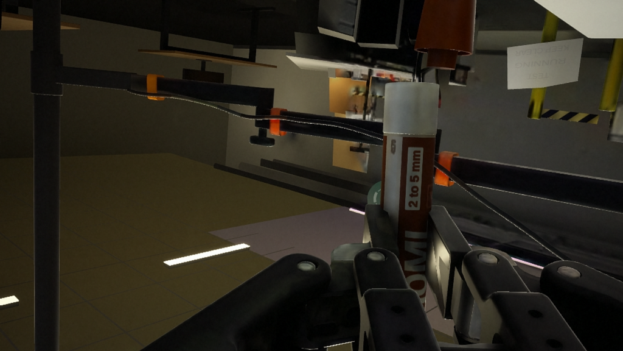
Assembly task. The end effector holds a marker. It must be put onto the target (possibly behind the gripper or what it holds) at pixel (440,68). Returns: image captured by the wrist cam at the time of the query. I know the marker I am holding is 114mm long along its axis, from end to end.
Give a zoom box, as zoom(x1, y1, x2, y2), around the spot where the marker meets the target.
zoom(310, 10, 470, 170)
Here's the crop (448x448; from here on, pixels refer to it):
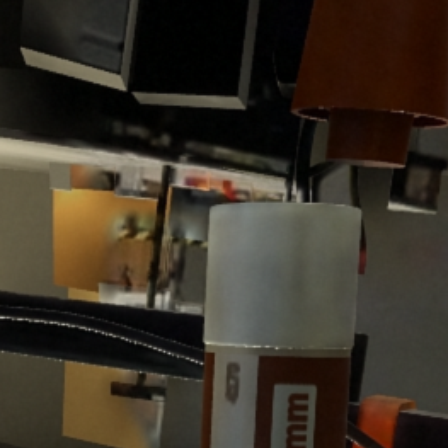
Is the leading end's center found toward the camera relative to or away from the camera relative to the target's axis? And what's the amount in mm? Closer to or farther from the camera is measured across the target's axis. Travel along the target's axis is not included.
Hard to tell from this view: somewhere between 6.0 mm toward and 5.0 mm away. I'd look again from closer, or from another side.
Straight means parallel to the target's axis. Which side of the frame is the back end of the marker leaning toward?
Right
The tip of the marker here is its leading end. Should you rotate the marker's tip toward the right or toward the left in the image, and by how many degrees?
Toward the right, 5°
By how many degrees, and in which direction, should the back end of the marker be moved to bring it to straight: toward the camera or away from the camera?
2°, away from the camera
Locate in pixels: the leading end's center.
x=285, y=207
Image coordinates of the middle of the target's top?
x=364, y=163
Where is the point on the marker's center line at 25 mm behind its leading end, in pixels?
x=273, y=415
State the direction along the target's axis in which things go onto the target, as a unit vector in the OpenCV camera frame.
[0.10, -0.98, -0.17]
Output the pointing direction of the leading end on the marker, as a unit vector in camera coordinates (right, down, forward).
[0.03, -0.99, -0.12]
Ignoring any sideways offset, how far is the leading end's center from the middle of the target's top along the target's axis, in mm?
5.9 mm
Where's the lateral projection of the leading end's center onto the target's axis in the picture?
x=357, y=214
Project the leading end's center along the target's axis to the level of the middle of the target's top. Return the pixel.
x=291, y=157
